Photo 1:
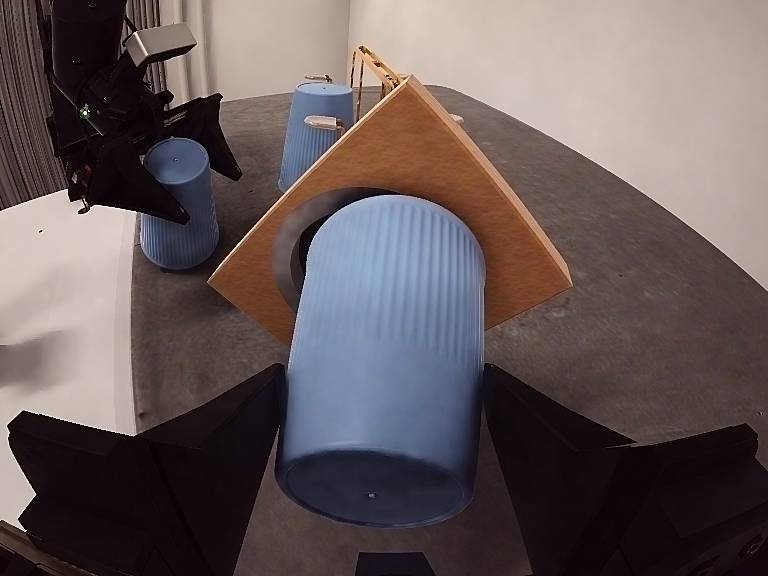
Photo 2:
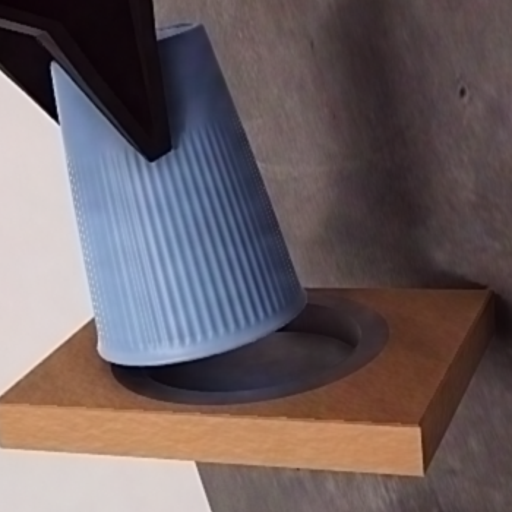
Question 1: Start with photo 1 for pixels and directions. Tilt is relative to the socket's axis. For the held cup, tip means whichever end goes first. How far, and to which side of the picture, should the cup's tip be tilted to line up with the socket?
4° to the right

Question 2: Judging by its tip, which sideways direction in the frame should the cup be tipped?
Right

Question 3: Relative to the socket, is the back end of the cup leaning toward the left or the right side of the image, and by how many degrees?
Toward the right side, 4 degrees

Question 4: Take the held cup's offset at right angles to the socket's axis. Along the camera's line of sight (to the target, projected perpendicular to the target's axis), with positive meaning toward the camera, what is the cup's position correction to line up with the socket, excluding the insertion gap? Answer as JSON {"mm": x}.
{"mm": -15.4}

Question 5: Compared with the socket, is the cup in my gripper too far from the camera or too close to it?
It's too close to the camera.

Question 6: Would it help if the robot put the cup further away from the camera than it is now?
Yes

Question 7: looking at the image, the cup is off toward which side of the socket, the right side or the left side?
the right side

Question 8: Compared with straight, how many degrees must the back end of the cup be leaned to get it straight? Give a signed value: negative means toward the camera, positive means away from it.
+5°
